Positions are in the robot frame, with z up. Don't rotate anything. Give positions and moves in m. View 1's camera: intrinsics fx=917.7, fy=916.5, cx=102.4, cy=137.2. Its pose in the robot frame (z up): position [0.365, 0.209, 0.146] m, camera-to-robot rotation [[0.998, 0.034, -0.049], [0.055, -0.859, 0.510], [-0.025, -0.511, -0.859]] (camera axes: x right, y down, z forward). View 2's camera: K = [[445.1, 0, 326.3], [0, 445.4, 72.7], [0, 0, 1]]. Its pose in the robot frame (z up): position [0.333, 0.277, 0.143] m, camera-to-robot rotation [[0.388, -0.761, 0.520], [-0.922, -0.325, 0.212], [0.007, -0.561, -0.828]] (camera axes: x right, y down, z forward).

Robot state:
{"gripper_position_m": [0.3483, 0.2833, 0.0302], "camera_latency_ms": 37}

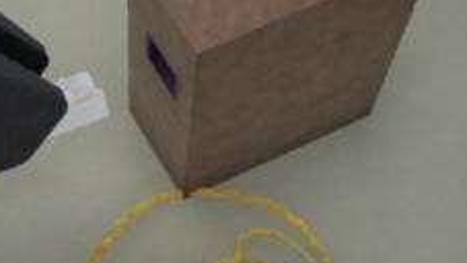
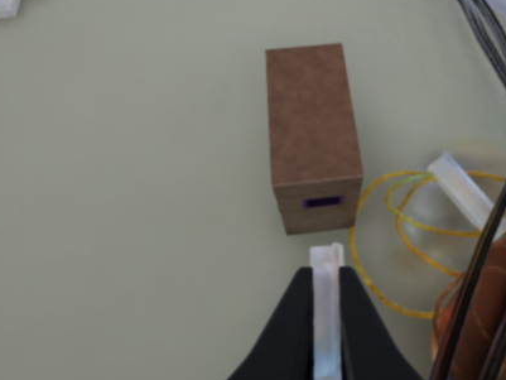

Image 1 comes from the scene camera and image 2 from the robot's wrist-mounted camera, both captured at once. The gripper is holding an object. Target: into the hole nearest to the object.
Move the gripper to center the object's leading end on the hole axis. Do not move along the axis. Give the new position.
[0.3485, 0.2829, 0.0303]

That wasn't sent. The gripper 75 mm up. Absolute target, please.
[0.3483, 0.2833, 0.1052]
